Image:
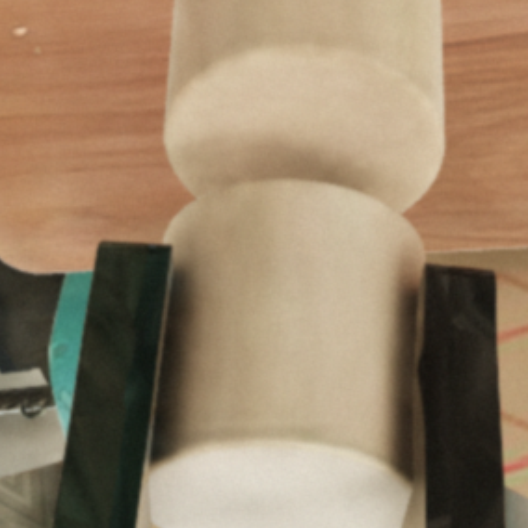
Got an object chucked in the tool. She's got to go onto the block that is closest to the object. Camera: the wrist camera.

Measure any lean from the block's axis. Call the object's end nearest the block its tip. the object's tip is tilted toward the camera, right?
yes

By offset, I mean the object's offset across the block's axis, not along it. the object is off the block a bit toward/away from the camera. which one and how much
away, 6 mm

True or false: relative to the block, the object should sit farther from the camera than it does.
False

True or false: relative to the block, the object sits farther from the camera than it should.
True
